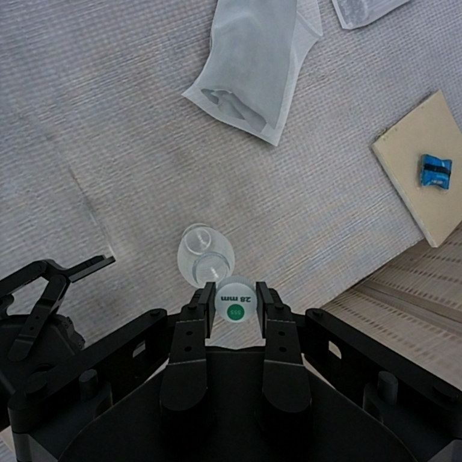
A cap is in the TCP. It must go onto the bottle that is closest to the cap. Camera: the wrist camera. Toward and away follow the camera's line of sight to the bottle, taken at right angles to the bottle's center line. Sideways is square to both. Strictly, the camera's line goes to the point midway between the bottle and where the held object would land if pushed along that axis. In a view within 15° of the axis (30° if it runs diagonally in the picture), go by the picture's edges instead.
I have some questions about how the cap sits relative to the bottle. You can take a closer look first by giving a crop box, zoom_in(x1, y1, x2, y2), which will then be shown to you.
zoom_in(170, 230, 290, 350)
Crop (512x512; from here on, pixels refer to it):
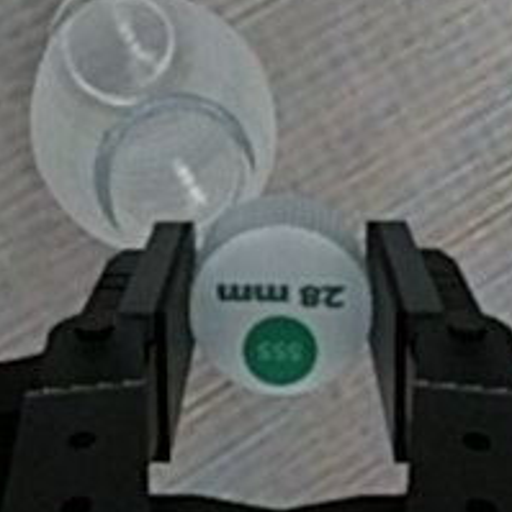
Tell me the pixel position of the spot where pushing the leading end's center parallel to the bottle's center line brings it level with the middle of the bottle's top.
[273, 265]
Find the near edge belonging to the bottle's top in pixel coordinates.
[149, 133]
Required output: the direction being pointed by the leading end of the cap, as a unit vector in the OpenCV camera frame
[0.02, -0.11, 0.99]
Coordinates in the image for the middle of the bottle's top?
[185, 195]
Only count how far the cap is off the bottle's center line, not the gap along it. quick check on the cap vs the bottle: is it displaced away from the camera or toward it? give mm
away from the camera, 20 mm
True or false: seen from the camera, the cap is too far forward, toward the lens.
False
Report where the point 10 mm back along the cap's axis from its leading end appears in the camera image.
[280, 301]
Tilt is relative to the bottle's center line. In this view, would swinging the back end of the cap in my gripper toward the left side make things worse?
Yes
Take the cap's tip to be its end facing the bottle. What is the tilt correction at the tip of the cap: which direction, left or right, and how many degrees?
Left, 13.1°
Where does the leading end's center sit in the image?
[280, 276]
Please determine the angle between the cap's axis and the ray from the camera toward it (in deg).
23.8
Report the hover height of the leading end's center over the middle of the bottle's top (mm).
6
